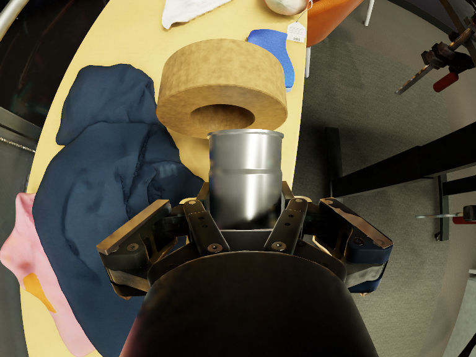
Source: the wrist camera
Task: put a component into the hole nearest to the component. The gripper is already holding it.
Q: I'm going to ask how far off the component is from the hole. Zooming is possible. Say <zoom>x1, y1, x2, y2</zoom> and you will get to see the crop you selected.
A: <zoom>120, 50, 410, 340</zoom>
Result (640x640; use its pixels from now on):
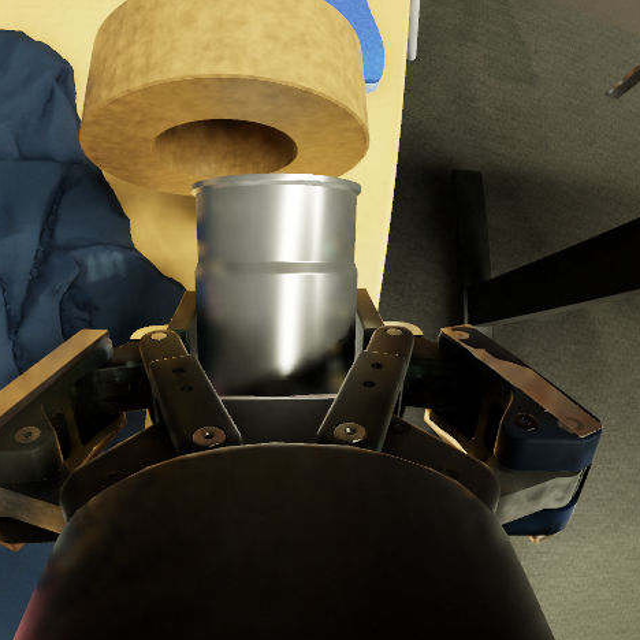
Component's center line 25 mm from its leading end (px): [276, 261]
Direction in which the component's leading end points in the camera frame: [0.00, -1.00, -0.05]
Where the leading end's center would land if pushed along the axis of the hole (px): [275, 126]
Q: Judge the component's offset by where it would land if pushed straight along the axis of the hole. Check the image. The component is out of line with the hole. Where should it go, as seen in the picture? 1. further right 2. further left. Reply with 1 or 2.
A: 2
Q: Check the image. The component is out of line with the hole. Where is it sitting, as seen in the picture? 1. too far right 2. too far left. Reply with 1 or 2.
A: 1
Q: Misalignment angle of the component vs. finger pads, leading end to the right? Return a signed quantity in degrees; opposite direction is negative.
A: +1
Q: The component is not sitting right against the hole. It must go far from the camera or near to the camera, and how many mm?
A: Far from the camera, by 23.1 mm.
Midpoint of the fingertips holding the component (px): [275, 312]
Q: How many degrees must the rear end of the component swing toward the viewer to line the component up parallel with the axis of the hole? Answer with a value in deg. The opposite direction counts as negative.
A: +12
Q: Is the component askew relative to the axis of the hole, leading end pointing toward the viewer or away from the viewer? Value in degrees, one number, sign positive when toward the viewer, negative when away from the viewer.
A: +12
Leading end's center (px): [276, 187]
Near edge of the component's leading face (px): [281, 173]
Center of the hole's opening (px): [224, 152]
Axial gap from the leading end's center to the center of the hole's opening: 23.2 mm
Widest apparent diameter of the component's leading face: 170 px
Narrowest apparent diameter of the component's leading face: 25 px
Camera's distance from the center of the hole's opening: 20.3 cm
